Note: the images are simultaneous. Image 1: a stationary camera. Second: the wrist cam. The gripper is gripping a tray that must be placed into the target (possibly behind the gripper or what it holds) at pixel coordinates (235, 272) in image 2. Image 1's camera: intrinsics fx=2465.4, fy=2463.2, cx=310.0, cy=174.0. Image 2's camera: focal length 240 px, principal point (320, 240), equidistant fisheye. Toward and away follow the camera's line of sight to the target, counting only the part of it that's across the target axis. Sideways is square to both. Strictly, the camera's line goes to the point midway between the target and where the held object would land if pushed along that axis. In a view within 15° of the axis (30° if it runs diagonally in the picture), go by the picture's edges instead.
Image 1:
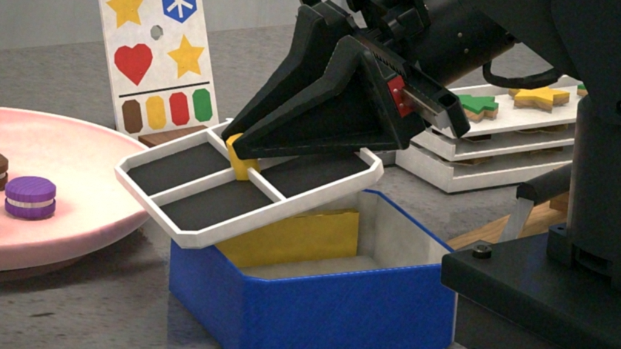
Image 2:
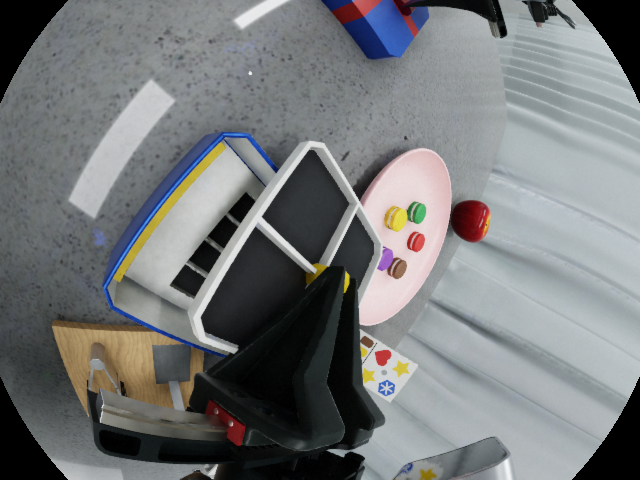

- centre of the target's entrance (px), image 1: (315, 231)
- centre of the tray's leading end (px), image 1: (248, 179)
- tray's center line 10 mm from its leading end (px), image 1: (244, 161)
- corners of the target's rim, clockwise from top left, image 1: (171, 202), (372, 186), (465, 260), (251, 281)
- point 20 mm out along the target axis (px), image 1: (317, 193)
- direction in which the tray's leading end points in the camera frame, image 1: [0.18, 0.88, 0.43]
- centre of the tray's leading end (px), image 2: (310, 274)
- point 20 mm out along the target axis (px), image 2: (248, 291)
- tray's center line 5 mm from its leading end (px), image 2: (316, 275)
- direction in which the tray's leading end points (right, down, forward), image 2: [-0.75, -0.12, 0.65]
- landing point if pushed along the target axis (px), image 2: (290, 258)
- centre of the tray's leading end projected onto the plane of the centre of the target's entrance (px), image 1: (246, 218)
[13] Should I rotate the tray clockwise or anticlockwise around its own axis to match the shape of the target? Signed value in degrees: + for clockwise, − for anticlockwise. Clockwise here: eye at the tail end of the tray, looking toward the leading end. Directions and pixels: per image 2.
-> 0
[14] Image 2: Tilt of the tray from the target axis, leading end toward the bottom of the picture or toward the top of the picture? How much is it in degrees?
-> 15° down
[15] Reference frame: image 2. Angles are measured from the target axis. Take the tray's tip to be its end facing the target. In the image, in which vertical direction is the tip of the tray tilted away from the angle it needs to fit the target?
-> Down
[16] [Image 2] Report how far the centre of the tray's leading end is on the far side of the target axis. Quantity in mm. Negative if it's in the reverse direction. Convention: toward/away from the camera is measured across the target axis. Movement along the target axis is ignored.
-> 23
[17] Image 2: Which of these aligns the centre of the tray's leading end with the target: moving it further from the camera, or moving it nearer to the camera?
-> nearer
